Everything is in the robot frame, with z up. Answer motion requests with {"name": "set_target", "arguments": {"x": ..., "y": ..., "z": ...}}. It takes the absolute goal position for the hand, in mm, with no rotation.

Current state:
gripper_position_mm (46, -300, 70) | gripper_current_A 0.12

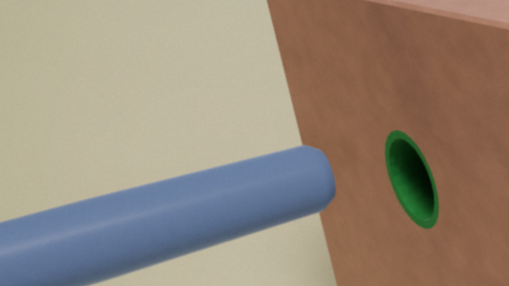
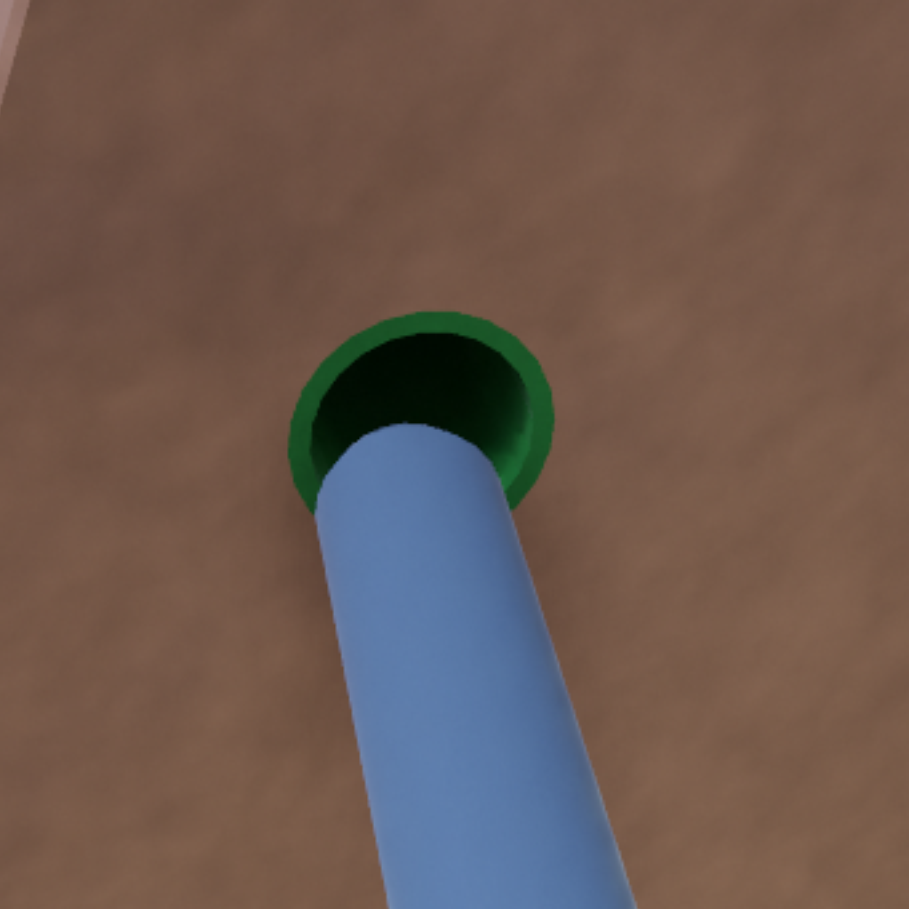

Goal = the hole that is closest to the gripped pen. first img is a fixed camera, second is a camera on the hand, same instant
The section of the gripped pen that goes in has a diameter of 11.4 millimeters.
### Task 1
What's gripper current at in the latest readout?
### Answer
0.12 A
